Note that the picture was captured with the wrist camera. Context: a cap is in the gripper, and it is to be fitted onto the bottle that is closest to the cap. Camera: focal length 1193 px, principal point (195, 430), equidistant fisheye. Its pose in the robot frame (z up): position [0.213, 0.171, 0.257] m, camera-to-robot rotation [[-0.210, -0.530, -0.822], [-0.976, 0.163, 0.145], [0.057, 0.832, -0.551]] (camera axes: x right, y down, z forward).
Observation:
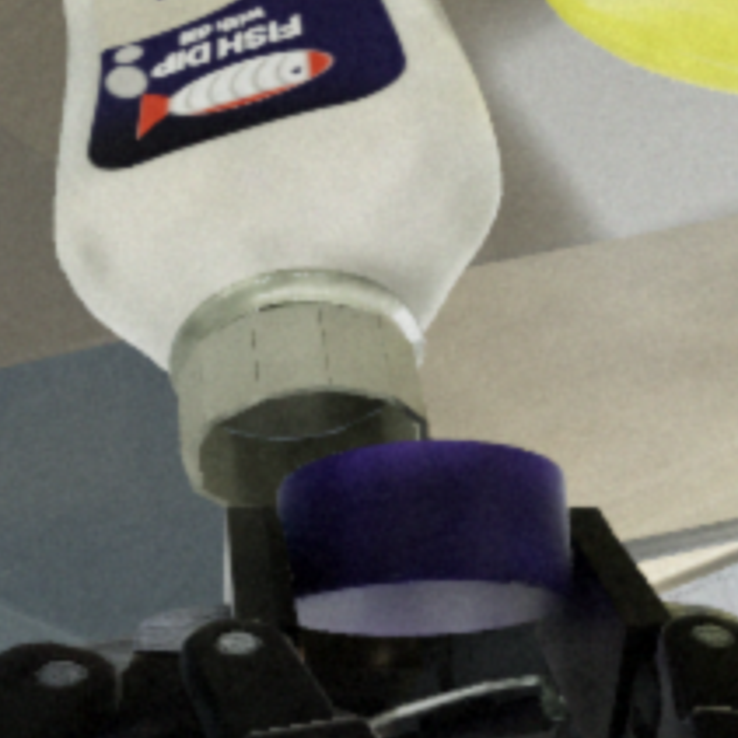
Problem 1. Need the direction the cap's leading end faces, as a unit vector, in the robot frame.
[0.23, -0.12, -0.97]
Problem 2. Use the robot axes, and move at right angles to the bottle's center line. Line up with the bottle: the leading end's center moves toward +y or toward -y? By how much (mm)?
15 mm +y
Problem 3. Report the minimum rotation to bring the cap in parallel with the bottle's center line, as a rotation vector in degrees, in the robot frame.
[7, 13, 0]
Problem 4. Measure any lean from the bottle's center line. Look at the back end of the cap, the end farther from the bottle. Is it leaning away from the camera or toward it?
Away
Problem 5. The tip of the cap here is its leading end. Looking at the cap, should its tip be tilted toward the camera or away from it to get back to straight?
away
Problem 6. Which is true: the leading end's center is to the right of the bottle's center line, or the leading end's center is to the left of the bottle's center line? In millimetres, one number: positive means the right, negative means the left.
15
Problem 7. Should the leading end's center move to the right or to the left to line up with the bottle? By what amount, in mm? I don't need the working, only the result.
15 mm left
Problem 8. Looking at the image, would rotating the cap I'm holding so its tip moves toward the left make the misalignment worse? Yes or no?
No
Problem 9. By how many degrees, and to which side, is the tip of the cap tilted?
6° to the right
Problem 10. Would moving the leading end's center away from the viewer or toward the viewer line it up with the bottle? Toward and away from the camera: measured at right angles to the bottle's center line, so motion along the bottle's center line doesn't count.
away
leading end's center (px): (419, 486)
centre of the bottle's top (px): (308, 458)
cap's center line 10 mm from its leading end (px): (422, 556)
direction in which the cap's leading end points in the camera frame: [0.01, -0.94, 0.33]
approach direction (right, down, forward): [-0.06, -0.83, 0.55]
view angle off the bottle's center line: 58°
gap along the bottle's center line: 9 mm
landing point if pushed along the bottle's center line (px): (409, 433)
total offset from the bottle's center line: 15 mm
